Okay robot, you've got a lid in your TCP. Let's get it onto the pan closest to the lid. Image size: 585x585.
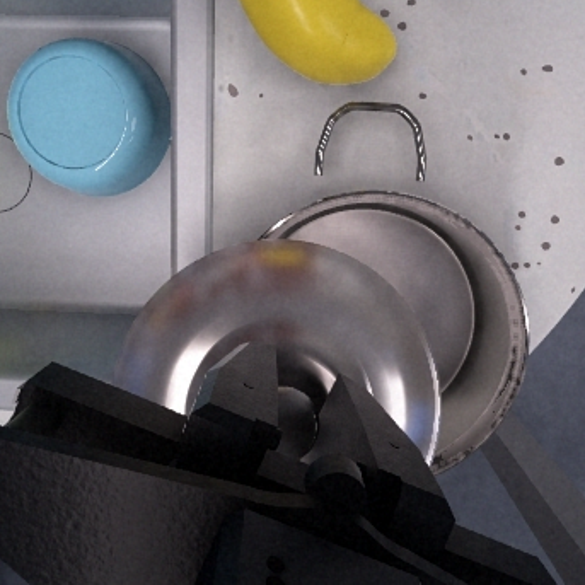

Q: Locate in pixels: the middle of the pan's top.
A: [369, 347]

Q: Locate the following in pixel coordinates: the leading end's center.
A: [278, 403]

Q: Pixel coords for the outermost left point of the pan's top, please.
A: [215, 356]

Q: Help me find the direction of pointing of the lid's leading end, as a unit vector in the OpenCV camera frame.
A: [-0.05, 0.05, 1.00]

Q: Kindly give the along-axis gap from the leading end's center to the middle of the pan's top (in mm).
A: 13.4 mm

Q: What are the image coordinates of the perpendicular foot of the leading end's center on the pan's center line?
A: [375, 362]

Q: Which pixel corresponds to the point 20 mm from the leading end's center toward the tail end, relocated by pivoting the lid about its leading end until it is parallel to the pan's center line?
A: [273, 437]

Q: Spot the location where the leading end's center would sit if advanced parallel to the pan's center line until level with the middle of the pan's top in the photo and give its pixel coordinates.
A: [280, 385]

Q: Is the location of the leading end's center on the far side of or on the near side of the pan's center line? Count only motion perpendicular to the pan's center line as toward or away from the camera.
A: Far side

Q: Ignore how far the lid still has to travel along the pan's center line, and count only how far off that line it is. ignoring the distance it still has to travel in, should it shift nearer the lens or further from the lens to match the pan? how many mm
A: nearer the lens, 11.2 mm

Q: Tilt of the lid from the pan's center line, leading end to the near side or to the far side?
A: Far side

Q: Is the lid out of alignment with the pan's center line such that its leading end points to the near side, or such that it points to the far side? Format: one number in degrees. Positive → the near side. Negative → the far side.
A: -11

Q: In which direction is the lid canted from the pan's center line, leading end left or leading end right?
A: Left

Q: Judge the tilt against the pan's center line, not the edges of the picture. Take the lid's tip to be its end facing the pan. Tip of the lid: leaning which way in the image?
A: Left

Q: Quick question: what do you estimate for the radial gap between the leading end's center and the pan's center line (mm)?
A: 31.3 mm
